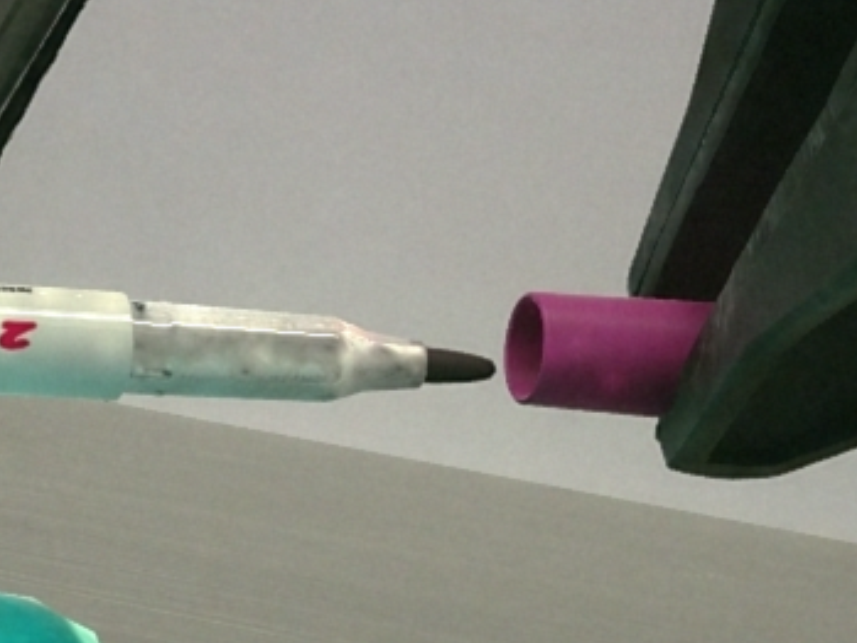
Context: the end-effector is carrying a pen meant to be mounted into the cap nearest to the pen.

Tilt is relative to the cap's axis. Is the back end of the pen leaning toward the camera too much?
No

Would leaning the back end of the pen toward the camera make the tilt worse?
No

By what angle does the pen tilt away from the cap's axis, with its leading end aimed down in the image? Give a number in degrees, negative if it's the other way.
-1

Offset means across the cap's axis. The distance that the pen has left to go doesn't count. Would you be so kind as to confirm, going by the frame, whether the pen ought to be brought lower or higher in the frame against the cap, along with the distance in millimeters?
Higher, 2 mm

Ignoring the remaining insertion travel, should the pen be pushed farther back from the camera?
Yes.
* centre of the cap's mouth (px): (524, 348)
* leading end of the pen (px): (495, 369)
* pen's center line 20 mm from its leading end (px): (291, 357)
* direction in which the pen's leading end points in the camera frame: [0.95, 0.06, 0.31]
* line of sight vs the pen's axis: 72°
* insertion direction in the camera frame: [0.93, 0.08, 0.36]
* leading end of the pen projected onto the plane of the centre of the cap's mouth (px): (529, 372)
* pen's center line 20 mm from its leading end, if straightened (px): (295, 353)
